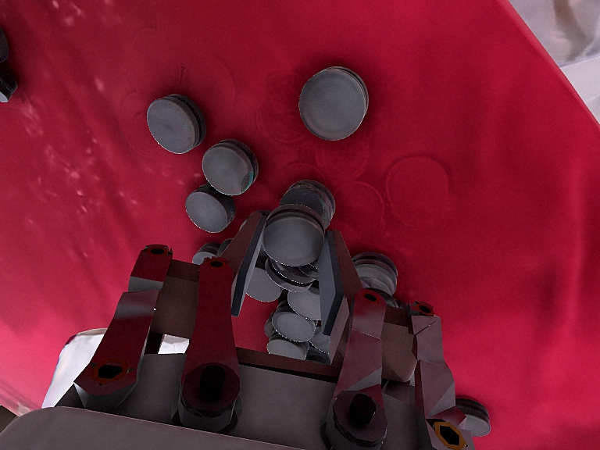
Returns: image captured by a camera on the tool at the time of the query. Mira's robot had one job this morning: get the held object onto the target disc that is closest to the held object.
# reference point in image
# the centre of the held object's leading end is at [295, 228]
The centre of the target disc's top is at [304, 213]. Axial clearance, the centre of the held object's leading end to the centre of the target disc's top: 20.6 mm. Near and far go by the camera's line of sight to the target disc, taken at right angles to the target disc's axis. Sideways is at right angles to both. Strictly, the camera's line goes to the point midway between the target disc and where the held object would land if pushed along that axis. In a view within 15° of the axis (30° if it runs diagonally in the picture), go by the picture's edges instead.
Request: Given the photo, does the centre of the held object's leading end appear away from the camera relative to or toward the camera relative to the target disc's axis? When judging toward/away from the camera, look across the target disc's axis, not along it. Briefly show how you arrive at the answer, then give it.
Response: Leading end at [295, 228], target disc at [304, 213]
Gap along the axis ≈ 20.6 mm
Pushed straight on, it lands at [305, 210]
Its miss has a component of 3.1 px toward the camera
Scale that way ≈ 1.34 px/mm
Offset = 3.1 / 1.34 = 2.3 mm
So: toward

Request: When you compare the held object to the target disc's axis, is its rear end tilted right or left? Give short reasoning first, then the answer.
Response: Leading end at [295, 228]
10 mm back along its center line: [292, 240]
If it were straight, that would be at [289, 238]
The difference has a component of 4.0 px right
At about 1.89 px/mm, that's 4.0 / 1.89 = 2.1 mm
Its rear end leans asin(2.1 / 10) = 12° that way, so its leading end points left
So: right

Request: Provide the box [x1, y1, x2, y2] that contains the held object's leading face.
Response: [265, 203, 324, 251]

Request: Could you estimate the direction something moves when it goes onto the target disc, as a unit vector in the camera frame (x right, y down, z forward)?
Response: [0.31, -0.53, 0.79]

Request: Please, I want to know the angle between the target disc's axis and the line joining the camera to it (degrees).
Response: 36 degrees
